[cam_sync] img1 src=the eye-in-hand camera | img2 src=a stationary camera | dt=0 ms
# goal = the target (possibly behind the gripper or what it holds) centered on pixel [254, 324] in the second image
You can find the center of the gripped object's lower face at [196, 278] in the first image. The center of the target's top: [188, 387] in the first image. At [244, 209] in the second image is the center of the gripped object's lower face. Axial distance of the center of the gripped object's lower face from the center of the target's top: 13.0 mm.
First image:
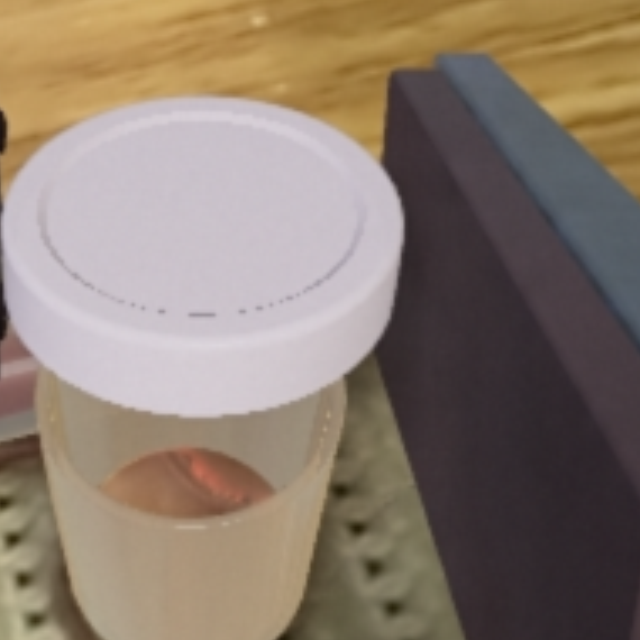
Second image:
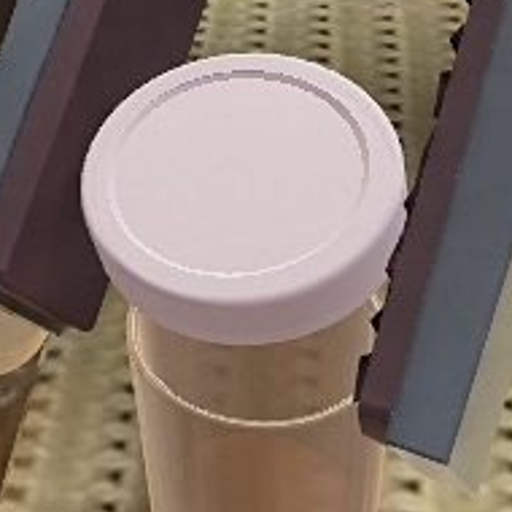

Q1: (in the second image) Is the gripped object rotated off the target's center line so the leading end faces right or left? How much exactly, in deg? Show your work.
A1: Leading end at [244, 209]
10 mm back along its center line: [225, 130]
If it were straight, that would be at [239, 108]
The difference has a component of 15.0 px left
At about 14.32 px/mm, that's 15.0 / 14.32 = 1.0 mm
Its upper end leans asin(1.0 / 10) = 6° that way, so its leading end points right
So: right, 6 deg

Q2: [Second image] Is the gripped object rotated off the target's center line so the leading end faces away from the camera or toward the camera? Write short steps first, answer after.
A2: Leading end at [244, 209]
10 mm back along its center line: [225, 130]
If it were straight, that would be at [239, 108]
The difference has a component of 18.8 px toward the camera
At about 8.59 px/mm, that's 18.8 / 8.59 = 2.2 mm
Its upper end leans asin(2.2 / 10) = 13° that way, so its leading end points away from the camera
So: away

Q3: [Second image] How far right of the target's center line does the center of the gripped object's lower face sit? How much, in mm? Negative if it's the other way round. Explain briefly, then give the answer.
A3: Leading end at [244, 209], target at [254, 324]
Gap along the axis ≈ 13.0 mm
Pushed straight on, it lands at [249, 323]
Its miss has a component of 4.4 px left
Scale that way ≈ 12.36 px/mm
Offset = 4.4 / 12.36 = 0.4 mm
So: -0.4

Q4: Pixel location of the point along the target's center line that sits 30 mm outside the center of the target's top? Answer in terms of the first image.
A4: [195, 90]

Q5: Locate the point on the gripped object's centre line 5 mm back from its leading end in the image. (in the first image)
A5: [198, 214]

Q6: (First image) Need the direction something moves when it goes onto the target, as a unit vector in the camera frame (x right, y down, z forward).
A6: [0.08, 0.53, 0.84]

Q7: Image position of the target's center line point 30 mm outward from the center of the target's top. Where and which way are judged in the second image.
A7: [240, 28]

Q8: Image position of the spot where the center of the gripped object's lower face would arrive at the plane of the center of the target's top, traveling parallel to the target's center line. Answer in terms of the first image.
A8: [193, 385]
